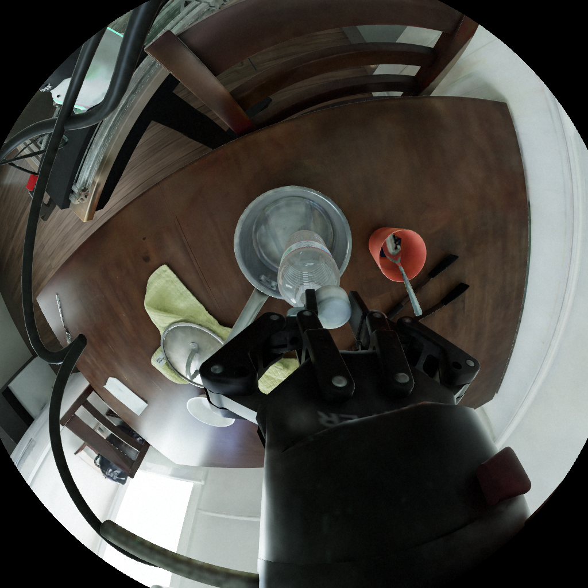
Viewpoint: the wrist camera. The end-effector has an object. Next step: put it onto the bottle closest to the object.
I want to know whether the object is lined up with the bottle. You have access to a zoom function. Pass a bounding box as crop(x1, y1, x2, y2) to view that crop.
crop(270, 250, 370, 350)
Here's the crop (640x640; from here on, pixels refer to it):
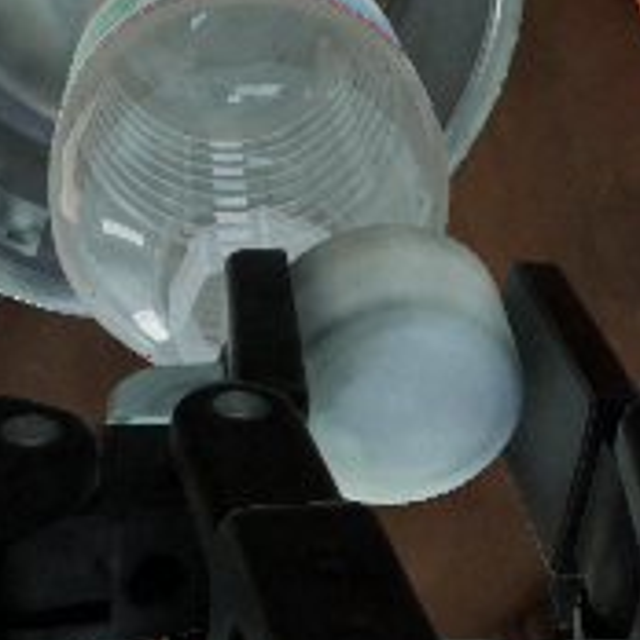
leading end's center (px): (381, 328)
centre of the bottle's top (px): (265, 331)
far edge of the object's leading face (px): (396, 424)
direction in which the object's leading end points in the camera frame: [0.00, -0.52, 0.85]
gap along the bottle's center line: 9.4 mm
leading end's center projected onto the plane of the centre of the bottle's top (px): (372, 295)
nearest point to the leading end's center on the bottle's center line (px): (269, 365)
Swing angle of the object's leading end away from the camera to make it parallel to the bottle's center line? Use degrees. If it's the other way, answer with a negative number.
7
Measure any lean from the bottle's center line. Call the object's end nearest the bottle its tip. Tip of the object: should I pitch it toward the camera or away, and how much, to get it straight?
Away, 7°
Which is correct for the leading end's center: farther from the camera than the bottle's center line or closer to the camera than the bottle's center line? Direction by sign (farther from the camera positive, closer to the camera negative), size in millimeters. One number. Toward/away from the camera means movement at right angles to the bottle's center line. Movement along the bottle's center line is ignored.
-2.1
